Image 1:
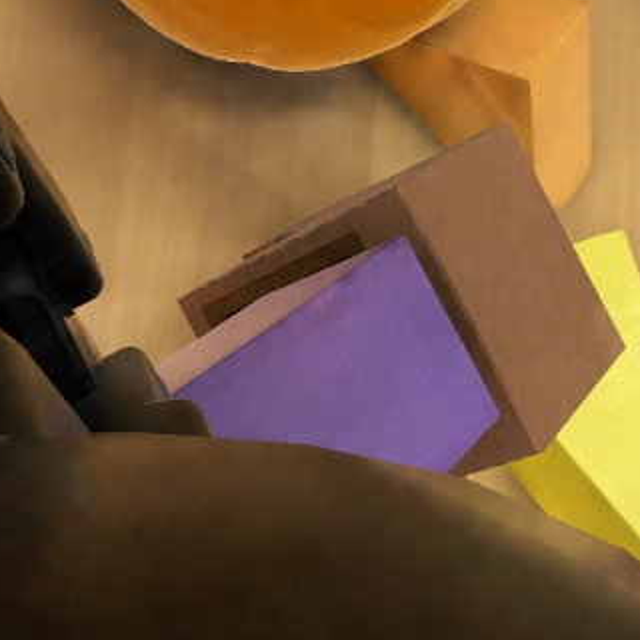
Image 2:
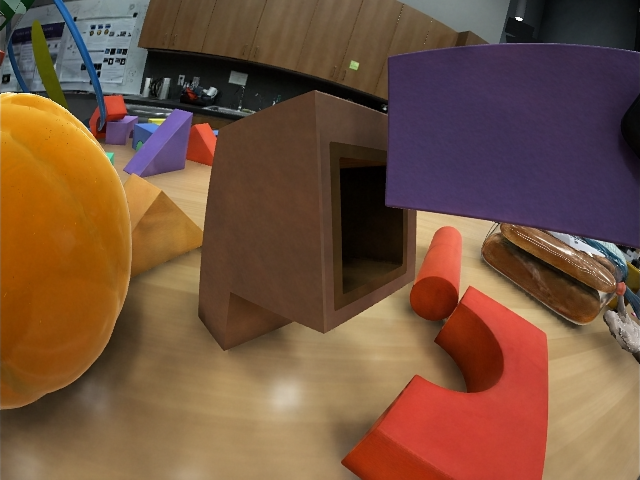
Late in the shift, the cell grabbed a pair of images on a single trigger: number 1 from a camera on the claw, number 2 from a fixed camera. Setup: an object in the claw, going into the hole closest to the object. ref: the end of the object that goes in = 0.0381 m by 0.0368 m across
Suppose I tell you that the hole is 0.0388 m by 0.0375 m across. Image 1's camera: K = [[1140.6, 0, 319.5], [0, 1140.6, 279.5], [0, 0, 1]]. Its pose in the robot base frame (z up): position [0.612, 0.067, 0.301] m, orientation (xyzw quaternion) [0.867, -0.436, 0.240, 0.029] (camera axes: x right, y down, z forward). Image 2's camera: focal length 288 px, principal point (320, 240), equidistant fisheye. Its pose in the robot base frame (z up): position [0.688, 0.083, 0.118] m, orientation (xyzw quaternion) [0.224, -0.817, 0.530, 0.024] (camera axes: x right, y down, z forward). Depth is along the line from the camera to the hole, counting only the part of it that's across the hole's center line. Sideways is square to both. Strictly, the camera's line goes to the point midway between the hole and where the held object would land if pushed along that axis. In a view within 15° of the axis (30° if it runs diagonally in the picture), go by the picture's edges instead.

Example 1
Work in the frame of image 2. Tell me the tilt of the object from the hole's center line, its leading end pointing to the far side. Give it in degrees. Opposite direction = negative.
-1
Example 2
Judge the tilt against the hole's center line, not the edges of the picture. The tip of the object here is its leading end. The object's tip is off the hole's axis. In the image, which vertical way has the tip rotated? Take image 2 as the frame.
Up
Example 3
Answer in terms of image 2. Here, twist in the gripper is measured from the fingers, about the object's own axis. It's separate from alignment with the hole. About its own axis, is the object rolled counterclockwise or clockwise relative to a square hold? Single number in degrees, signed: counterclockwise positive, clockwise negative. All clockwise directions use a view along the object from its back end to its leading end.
+2
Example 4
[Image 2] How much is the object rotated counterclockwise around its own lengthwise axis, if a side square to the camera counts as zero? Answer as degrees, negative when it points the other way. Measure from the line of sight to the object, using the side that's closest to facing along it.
-9
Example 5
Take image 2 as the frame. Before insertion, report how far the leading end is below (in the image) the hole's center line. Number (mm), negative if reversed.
-24.9
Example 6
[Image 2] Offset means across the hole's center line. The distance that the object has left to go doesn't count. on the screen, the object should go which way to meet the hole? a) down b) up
a
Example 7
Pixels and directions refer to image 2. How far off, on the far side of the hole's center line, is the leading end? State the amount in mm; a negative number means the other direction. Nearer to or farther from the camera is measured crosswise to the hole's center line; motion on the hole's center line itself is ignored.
-0.9
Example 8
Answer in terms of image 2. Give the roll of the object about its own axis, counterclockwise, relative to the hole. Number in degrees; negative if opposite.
-1
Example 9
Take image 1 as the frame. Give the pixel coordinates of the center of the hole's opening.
(324, 366)
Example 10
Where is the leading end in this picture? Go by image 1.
(377, 352)
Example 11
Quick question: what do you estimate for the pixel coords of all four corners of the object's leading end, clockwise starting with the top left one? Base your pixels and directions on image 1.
(262, 295), (405, 231), (503, 415), (351, 457)
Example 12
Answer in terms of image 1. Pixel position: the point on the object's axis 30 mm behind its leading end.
(283, 429)
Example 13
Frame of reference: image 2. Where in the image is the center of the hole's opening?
(377, 221)
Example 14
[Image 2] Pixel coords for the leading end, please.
(415, 139)
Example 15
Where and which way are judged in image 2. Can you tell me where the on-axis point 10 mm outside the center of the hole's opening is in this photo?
(405, 223)
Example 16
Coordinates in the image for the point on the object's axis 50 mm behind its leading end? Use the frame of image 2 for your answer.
(593, 151)
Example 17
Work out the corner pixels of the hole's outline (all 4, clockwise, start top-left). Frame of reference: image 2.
(338, 157), (402, 164), (402, 265), (342, 294)
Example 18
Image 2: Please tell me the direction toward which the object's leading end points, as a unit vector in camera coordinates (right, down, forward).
[-0.75, -0.16, 0.65]
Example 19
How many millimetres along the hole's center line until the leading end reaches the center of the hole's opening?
14.8 mm
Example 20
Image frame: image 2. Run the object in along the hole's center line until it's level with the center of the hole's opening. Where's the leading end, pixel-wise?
(373, 143)
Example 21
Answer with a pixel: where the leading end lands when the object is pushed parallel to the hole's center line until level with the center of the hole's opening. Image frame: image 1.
(412, 323)
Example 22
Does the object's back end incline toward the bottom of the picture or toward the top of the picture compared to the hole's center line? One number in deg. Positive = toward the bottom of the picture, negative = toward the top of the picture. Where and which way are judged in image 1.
0
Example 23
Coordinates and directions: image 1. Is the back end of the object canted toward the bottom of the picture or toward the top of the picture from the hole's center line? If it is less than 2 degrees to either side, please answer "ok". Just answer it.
ok
